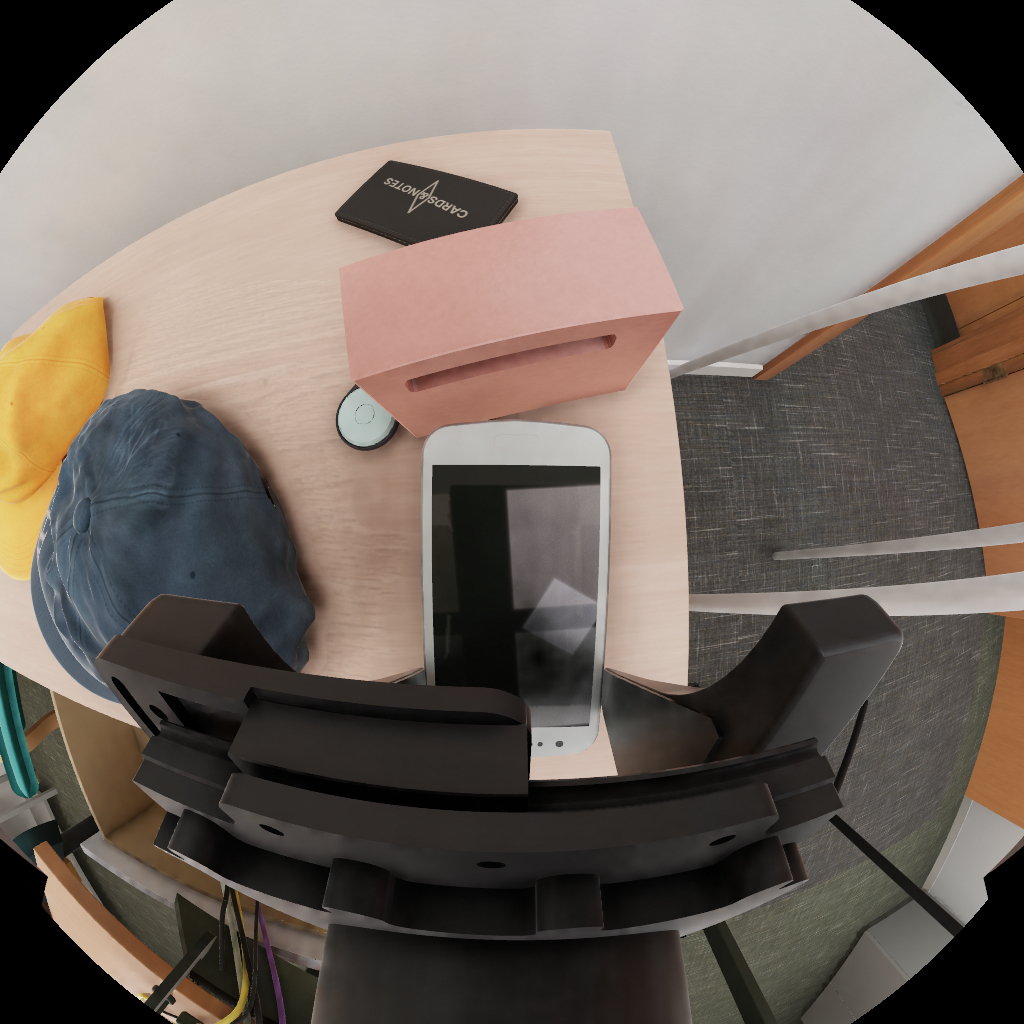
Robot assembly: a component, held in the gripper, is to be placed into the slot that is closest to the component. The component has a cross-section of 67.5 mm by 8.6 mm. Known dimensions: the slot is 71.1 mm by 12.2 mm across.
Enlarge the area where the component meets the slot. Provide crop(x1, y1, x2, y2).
crop(210, 190, 760, 740)
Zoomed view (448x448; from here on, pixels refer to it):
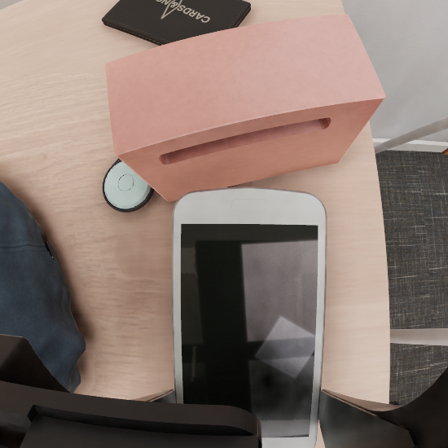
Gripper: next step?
Swing the component's tail end 14° right and 3° to the near side, pivoting on its leading end. Move the component 3.3 mm right and 17.0 mm to the near side. Then guide it straight in.
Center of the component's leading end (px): [250, 187]
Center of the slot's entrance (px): [246, 139]
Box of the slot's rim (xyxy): [159, 118, 331, 163]
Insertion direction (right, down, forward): [-0.23, -0.97, 0.05]
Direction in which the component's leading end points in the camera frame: [0.01, -1.00, -0.03]
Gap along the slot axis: 15.3 mm
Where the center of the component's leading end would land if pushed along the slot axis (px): [242, 155]
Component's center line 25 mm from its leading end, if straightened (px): [263, 242]
